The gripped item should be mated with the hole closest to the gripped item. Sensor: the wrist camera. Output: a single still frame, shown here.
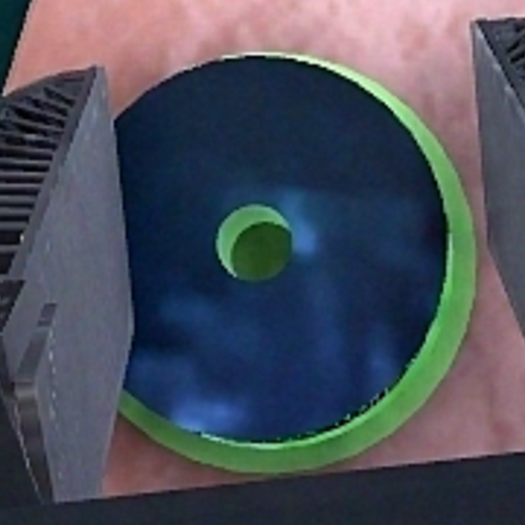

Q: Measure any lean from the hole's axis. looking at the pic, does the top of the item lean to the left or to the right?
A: left
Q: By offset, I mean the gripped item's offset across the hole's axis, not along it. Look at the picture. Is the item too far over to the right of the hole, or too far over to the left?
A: left
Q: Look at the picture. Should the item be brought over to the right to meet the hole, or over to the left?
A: right
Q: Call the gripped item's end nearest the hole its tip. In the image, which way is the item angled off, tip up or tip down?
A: Tip down
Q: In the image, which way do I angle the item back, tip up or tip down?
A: Tip up
